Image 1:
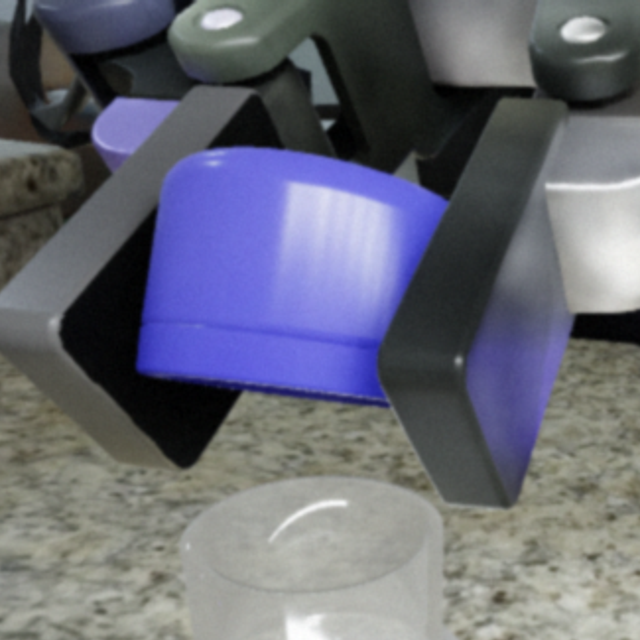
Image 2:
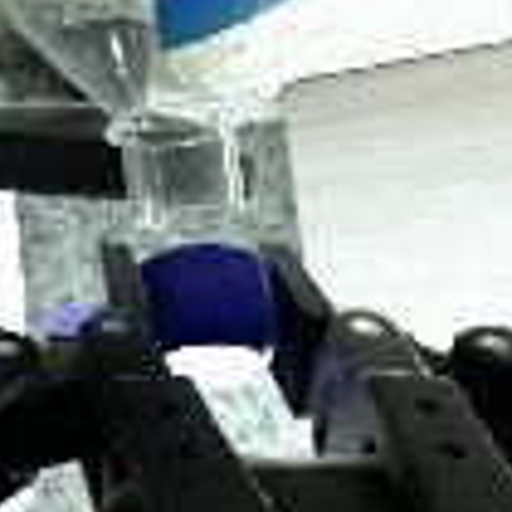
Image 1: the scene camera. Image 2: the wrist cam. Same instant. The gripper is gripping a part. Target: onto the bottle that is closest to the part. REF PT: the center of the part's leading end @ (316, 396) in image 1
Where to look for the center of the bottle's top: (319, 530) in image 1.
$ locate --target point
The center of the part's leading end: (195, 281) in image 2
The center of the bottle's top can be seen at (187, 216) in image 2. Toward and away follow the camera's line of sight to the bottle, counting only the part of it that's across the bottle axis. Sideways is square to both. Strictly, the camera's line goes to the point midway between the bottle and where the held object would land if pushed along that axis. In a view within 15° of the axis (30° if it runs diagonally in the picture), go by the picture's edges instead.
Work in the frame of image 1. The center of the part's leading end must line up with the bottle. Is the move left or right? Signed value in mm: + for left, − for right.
1
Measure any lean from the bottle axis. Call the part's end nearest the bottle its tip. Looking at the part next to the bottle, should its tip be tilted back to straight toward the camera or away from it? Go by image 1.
Its tip should be tilted back away from the camera.
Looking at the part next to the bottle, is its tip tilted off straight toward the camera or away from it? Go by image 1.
Its tip is tilted off toward the camera.
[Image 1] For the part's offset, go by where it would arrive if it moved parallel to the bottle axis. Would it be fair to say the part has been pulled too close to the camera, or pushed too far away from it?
pushed
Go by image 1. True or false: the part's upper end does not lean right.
false
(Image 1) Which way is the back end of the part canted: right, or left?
It's canted right.
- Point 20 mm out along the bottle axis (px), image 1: (307, 348)
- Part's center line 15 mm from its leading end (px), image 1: (332, 245)
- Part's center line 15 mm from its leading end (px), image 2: (203, 344)
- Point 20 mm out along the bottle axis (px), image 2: (199, 307)
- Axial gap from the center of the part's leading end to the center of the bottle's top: 14 mm
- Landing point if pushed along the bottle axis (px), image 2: (187, 215)
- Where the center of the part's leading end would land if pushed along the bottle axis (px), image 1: (324, 522)
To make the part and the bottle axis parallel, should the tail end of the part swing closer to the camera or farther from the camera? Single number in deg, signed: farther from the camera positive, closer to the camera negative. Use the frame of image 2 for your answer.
25.1
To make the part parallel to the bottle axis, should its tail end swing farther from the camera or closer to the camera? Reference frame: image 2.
Farther
